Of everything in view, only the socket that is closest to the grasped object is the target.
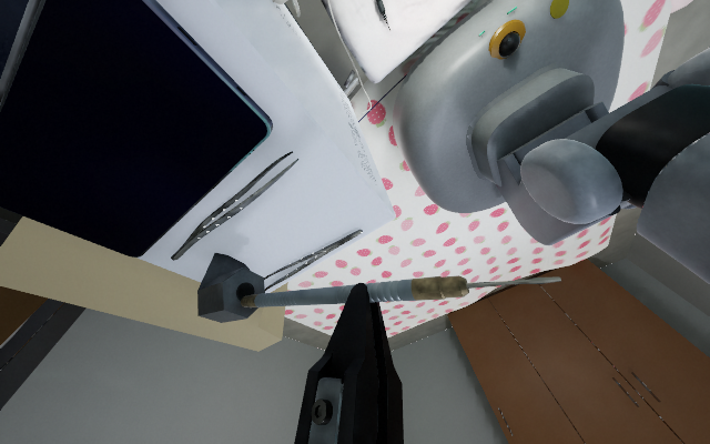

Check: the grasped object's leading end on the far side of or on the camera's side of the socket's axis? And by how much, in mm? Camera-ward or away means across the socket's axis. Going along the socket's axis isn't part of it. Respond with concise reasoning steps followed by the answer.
Leading end at (244, 301), socket at (245, 292)
Gap along the axis ≈ 1.4 mm
Pushed straight in, it lands at (243, 301)
Its miss has a component of 3.2 px towards the camera
Scale that way ≈ 1.43 px/mm
Offset = 3.2 / 1.43 = 2.2 mm
=> 2.2 mm to the camera's side
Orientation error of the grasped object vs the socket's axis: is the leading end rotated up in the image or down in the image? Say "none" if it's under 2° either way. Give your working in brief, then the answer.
Leading end at (244, 301)
50 mm back along its center line: (293, 298)
If it were straight, that would be at (293, 290)
The difference has a component of 7.7 px down in the image
At about 1.82 px/mm, that's 7.7 / 1.82 = 4.2 mm
Its back end leans asin(4.2 / 50) = 5° that way, so its leading end points up in the image
=> Up
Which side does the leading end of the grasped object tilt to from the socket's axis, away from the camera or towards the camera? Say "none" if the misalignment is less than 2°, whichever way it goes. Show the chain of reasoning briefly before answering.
If it were straight, the grasped object would be seen about 30° from end-on
It's seen about 29° from end-on
Its back end leans 30 - 29 = 1° towards the camera, so its leading end points away from the camera
=> none
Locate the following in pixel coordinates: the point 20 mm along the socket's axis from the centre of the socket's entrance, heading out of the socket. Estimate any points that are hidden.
(262, 287)
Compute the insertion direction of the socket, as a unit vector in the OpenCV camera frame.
[-0.81, 0.31, 0.49]
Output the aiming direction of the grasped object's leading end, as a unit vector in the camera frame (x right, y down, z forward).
[-0.82, 0.23, 0.53]
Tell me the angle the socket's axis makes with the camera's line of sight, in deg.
30
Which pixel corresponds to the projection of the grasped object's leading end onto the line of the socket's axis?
(246, 291)
